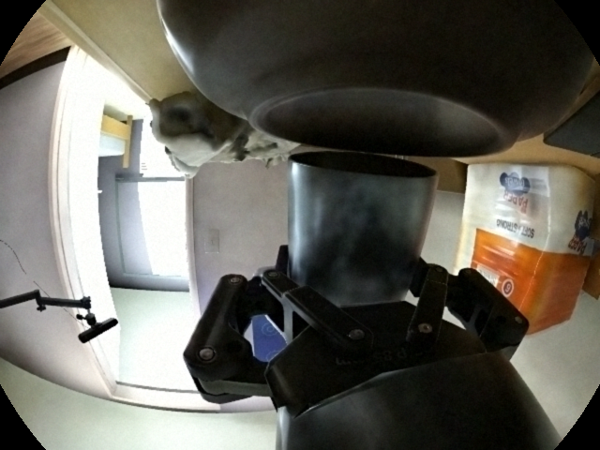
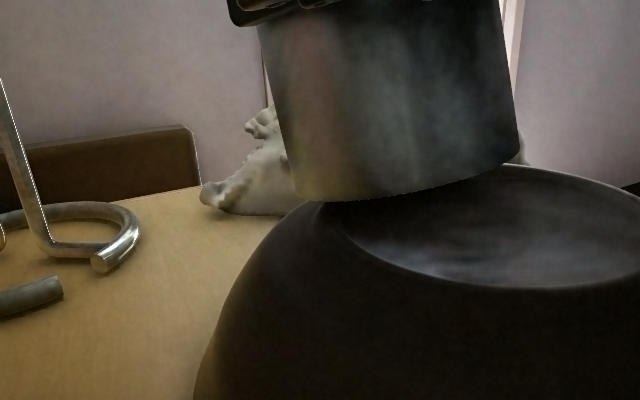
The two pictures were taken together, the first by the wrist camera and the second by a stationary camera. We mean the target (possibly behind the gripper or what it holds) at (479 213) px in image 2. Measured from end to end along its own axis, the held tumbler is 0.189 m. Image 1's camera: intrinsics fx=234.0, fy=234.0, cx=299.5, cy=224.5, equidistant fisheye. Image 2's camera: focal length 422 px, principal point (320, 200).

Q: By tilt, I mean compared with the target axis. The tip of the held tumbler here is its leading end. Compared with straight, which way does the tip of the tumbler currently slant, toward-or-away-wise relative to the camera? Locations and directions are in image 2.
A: Toward the camera

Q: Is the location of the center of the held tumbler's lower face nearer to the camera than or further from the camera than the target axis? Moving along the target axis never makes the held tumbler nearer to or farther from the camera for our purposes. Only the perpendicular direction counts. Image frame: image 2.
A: Further

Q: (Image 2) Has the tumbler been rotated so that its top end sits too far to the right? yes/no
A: no

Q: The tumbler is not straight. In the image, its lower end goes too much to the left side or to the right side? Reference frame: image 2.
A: right
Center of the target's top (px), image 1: (382, 130)
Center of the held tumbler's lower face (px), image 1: (364, 160)
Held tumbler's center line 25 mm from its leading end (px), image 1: (359, 204)
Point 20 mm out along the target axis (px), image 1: (380, 179)
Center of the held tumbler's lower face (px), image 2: (401, 168)
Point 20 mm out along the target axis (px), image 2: (485, 154)
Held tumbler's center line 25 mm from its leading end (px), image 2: (388, 101)
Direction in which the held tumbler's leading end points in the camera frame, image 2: [0.23, 0.95, 0.21]
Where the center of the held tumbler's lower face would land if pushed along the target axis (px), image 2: (401, 192)
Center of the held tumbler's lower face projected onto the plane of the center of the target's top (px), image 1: (364, 142)
